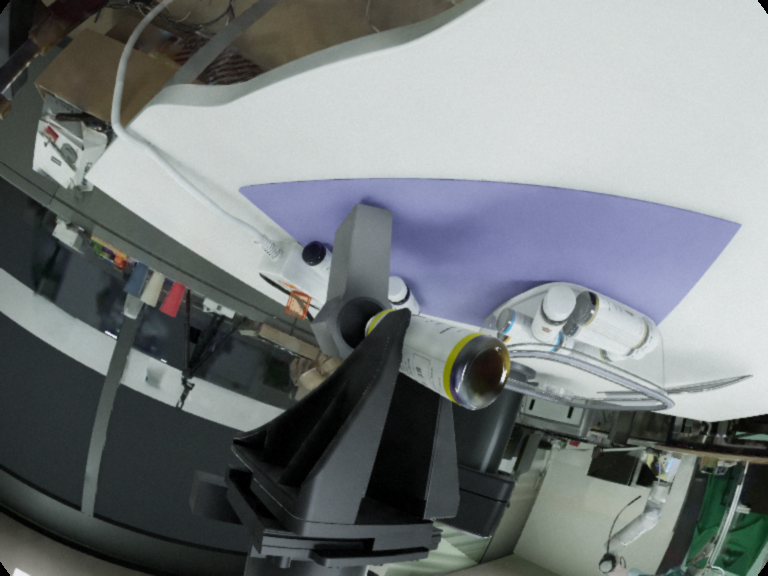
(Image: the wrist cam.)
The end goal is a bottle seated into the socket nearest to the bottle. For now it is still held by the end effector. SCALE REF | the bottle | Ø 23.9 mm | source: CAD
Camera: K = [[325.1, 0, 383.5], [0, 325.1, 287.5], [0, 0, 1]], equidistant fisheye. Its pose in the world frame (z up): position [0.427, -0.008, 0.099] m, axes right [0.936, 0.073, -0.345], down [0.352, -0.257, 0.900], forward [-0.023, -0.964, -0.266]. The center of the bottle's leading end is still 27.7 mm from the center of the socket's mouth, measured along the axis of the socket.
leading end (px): (380, 330)
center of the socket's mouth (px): (364, 325)
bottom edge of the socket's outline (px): (366, 351)
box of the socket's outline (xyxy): [339, 300, 388, 351]
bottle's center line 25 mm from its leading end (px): (408, 342)
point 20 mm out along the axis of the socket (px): (377, 324)
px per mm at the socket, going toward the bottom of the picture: 1.8
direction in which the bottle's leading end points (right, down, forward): [-0.47, -0.09, 0.88]
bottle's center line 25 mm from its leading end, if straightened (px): (401, 329)
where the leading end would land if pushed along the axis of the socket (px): (363, 331)
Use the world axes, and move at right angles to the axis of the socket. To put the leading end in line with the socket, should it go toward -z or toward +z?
-z
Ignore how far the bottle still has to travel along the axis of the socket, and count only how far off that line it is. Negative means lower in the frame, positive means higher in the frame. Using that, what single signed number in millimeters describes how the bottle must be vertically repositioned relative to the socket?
+2.9 mm
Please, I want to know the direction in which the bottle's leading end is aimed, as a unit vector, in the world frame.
[-0.49, -0.86, -0.15]
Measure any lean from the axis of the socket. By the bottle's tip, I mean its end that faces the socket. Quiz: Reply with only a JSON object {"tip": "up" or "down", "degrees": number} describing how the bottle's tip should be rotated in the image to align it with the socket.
{"tip": "down", "degrees": 13}
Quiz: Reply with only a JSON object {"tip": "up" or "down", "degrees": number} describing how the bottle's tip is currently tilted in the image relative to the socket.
{"tip": "up", "degrees": 13}
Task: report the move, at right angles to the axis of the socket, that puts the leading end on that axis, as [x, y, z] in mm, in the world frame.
[-0.1, 0.0, -3.2]
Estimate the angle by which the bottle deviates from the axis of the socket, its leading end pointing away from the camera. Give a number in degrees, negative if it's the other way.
-7
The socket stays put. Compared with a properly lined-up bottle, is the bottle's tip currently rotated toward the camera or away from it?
The tip is rotated 7° toward the camera.
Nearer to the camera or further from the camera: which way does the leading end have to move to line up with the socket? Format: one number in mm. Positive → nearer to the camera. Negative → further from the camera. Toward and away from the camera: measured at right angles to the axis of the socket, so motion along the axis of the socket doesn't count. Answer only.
-1.3
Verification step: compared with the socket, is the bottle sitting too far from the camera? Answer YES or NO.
NO
